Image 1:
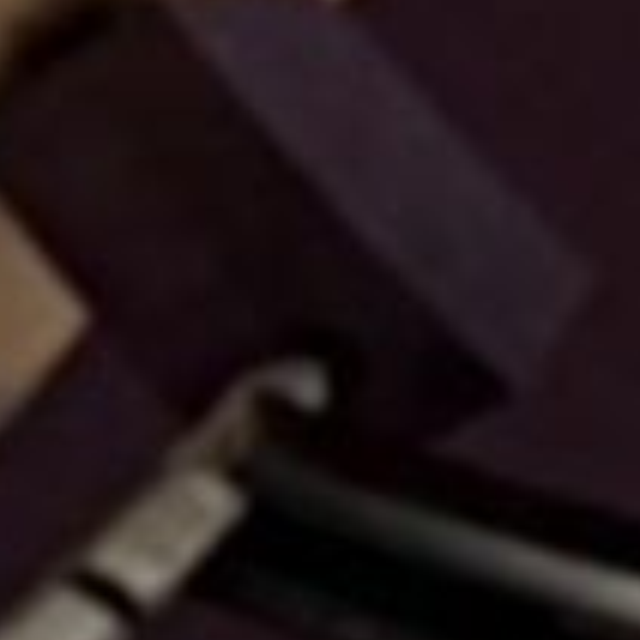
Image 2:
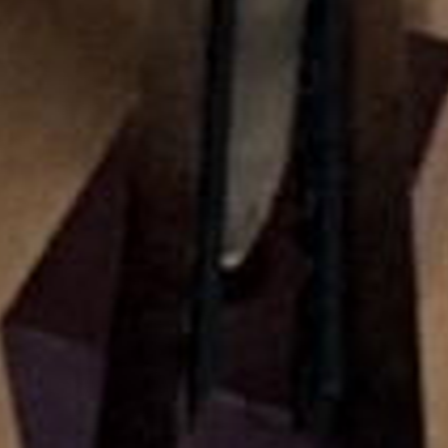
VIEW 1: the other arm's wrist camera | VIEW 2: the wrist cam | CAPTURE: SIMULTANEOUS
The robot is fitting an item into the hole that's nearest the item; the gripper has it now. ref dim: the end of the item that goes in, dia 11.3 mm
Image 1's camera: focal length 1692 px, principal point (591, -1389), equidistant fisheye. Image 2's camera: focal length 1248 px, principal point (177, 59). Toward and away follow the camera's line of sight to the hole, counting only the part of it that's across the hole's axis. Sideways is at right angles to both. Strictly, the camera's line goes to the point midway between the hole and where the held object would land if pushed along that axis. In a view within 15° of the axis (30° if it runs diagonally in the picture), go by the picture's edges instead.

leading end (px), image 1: (311, 366)
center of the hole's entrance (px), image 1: (318, 363)
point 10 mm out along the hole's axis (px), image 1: (296, 384)
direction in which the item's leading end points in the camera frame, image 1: [0.08, 0.64, 0.77]
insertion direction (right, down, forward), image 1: [0.17, 0.59, 0.79]
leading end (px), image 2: (228, 256)
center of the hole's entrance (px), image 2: (228, 267)
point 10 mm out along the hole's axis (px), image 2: (228, 221)
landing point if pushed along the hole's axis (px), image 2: (228, 265)
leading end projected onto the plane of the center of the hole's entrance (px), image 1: (315, 362)
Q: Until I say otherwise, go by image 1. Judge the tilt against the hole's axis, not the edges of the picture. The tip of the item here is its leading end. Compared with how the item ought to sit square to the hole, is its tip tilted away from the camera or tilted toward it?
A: Away from the camera
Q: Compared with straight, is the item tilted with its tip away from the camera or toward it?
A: It's tilted with its tip away from the camera.
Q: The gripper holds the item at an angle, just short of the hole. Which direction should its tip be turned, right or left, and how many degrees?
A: Right, 2 degrees
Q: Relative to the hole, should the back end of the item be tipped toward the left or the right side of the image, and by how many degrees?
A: Toward the left side, 2 degrees
